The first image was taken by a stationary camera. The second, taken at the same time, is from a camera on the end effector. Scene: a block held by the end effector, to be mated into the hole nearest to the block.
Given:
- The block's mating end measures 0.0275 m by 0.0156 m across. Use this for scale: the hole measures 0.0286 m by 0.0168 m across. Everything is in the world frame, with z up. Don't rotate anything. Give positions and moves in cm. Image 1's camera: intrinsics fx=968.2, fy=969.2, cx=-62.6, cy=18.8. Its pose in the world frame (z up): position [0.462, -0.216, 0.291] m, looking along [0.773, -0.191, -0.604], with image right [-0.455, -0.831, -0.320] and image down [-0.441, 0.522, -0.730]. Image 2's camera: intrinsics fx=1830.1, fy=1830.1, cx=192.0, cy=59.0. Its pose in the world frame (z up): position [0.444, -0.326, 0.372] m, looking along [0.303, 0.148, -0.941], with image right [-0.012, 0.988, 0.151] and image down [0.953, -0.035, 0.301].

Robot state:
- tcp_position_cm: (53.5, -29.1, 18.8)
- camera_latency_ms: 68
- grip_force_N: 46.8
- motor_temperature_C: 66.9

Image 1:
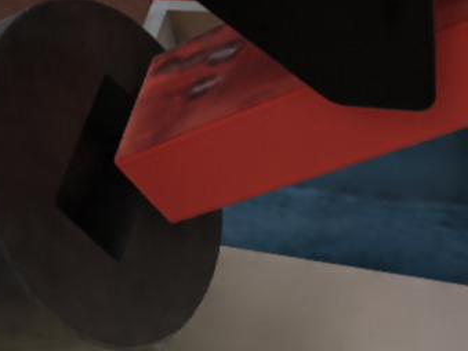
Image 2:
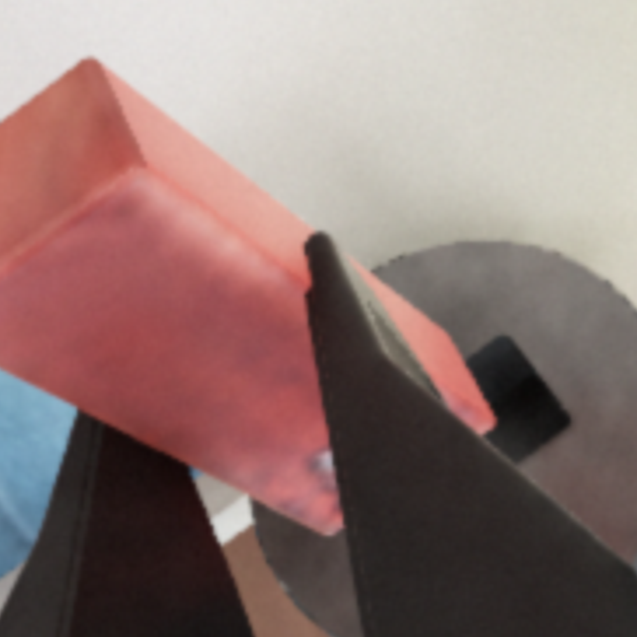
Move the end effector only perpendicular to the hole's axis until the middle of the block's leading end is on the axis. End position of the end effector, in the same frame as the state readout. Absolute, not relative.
(53.2, -28.5, 19.0)
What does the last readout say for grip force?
46.8 N
